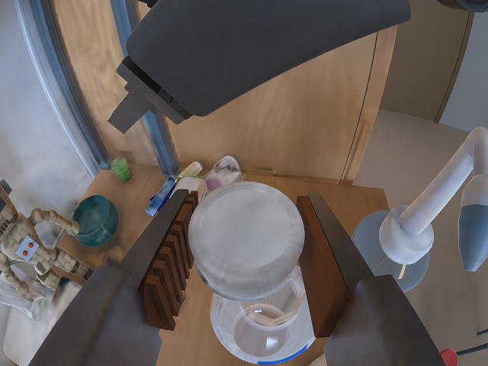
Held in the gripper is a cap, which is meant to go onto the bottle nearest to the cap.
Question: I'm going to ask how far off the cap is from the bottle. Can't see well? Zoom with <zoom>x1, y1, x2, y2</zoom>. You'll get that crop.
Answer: <zoom>180, 180, 360, 360</zoom>
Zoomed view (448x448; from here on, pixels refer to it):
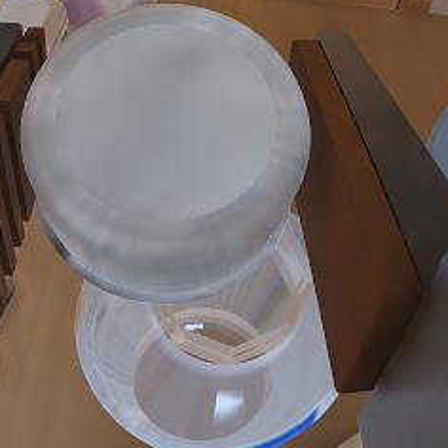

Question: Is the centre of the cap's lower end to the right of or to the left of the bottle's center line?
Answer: Left

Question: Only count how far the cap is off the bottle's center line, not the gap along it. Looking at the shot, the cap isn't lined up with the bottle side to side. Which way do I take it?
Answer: Right

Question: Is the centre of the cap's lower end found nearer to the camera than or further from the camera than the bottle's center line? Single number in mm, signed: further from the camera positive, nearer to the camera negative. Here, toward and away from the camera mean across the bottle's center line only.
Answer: 5

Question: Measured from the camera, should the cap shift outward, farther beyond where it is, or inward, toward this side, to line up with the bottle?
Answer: Inward

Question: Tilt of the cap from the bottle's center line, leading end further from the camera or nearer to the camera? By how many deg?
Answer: Further, 4°

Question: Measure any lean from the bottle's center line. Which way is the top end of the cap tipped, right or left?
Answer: It's tipped right.
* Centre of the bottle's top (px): x=232, y=276
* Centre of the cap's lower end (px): x=163, y=178
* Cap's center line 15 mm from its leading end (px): x=166, y=123
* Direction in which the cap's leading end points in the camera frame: [-0.01, 0.61, 0.79]
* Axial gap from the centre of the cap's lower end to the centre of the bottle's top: 22 mm
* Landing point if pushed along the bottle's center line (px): x=168, y=238
